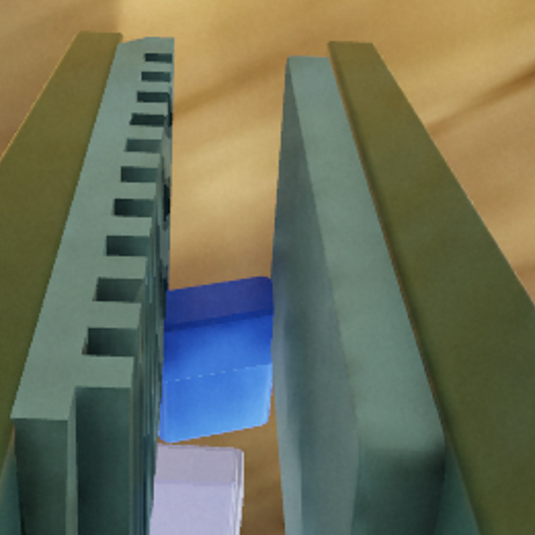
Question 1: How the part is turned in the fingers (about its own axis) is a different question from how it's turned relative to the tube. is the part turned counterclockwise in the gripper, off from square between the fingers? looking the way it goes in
yes
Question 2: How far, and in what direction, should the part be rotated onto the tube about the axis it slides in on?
18 degrees clockwise
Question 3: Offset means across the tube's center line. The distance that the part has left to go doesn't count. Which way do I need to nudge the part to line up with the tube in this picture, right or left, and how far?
Left, 2 mm
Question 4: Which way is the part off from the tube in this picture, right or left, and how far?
Right, 2 mm
